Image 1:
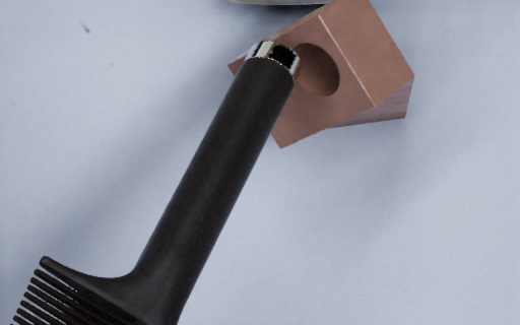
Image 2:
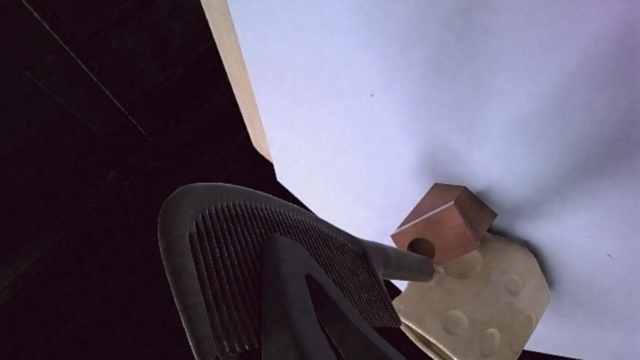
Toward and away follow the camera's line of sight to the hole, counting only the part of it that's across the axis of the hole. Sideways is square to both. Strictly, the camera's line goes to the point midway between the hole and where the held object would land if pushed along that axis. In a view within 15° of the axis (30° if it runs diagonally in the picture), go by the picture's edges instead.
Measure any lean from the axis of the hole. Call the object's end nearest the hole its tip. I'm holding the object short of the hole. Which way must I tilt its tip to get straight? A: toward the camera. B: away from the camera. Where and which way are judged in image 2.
A
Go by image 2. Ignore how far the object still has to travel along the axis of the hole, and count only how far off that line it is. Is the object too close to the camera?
No.
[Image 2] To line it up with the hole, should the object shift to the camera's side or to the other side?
the camera's side
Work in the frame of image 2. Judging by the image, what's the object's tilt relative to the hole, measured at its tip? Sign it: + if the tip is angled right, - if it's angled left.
17.5°
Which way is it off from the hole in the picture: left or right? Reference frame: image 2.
Right
